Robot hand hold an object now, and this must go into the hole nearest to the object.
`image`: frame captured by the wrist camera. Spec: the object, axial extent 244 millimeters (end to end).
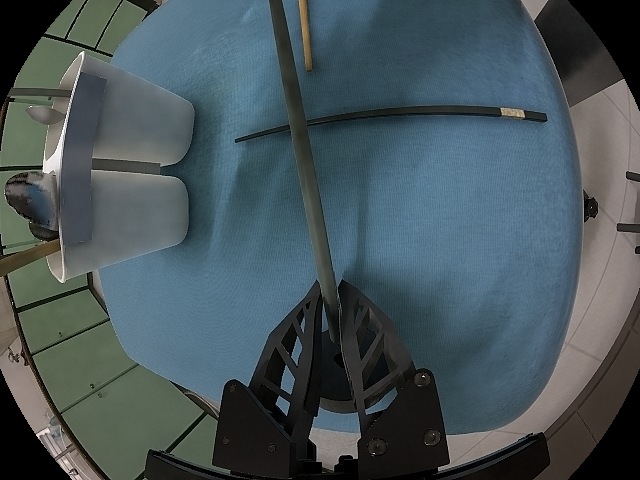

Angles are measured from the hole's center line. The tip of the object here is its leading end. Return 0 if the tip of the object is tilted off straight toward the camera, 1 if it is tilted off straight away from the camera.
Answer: 0
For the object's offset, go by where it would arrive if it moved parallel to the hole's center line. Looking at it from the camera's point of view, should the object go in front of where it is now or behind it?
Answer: front
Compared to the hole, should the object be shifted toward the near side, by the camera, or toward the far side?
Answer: Toward the near side, 3.8 mm.
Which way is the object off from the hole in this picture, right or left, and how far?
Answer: Left, 2.4 mm
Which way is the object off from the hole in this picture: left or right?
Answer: left
